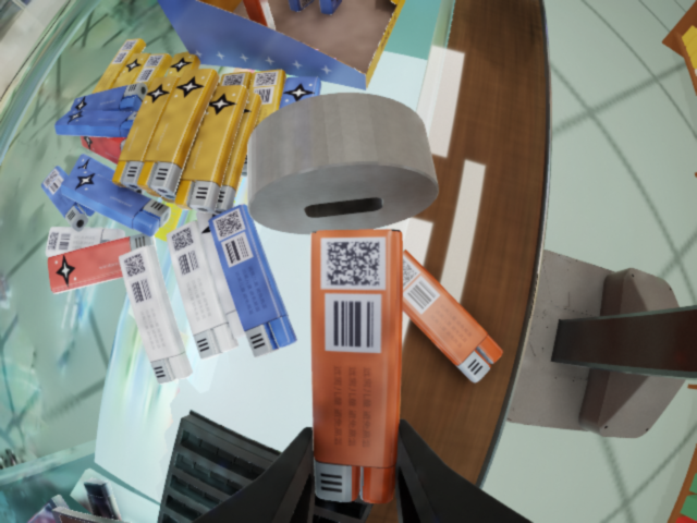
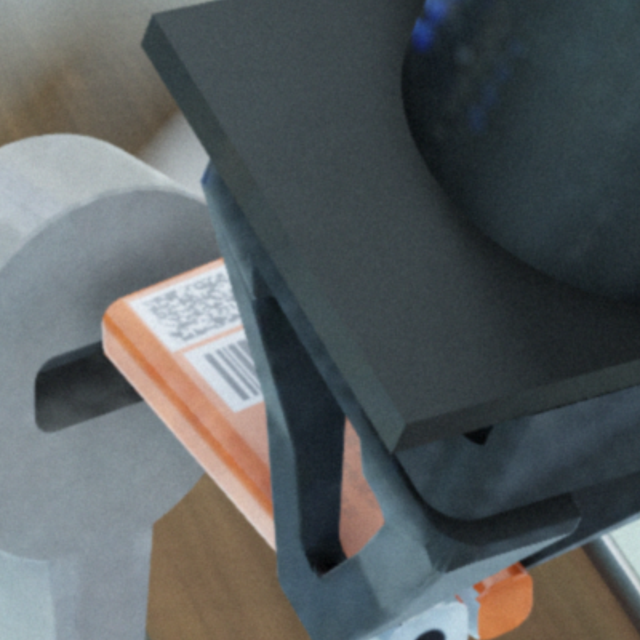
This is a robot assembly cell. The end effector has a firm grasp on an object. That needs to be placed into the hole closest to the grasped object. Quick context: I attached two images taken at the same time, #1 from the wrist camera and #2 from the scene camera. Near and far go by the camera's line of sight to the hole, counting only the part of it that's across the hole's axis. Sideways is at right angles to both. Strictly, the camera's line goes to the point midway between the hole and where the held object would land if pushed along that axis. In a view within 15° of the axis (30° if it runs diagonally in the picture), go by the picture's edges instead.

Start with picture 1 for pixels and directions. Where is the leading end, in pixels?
(356, 231)
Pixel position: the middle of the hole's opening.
(344, 208)
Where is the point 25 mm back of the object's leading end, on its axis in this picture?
(356, 322)
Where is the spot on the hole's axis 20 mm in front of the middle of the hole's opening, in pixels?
(350, 266)
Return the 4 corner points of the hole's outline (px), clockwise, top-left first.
(302, 206), (384, 196), (382, 210), (308, 218)
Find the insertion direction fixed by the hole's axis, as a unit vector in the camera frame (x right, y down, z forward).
[-0.11, -0.98, 0.19]
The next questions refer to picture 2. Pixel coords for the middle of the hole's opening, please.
(103, 377)
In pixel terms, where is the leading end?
(172, 305)
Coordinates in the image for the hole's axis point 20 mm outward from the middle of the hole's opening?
(180, 428)
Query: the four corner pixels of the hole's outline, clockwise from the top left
(34, 363), (171, 316), (170, 390), (34, 439)
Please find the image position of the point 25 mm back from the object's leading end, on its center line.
(255, 398)
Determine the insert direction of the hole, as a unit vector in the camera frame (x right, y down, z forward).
[-0.61, -0.33, 0.72]
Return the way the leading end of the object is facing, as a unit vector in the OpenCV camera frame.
[-0.50, -0.50, 0.70]
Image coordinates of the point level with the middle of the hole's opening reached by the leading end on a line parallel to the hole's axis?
(119, 272)
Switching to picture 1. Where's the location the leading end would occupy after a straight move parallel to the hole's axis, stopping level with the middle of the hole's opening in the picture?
(351, 186)
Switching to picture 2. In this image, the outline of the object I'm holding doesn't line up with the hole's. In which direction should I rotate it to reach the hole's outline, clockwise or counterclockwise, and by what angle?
Clockwise, 9°.
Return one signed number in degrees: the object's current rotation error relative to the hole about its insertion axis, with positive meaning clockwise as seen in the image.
-9
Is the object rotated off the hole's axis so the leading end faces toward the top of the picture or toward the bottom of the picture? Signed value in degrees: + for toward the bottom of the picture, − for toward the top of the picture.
-11
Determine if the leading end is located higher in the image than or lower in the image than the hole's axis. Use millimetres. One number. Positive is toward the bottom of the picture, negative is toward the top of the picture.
-15
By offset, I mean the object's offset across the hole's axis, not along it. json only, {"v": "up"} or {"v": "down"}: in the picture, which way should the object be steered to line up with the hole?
{"v": "down"}
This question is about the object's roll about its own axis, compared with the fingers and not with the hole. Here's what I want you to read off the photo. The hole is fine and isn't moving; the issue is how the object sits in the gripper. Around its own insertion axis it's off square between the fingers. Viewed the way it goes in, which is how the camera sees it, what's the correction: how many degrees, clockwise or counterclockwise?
10 degrees clockwise
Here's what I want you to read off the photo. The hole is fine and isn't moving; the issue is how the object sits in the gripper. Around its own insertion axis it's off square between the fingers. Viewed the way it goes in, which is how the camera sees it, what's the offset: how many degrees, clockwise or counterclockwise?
10 degrees counterclockwise
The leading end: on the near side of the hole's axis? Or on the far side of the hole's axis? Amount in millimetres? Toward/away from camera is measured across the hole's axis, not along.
10 mm to the near side
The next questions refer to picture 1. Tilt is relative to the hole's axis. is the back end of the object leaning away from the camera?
yes
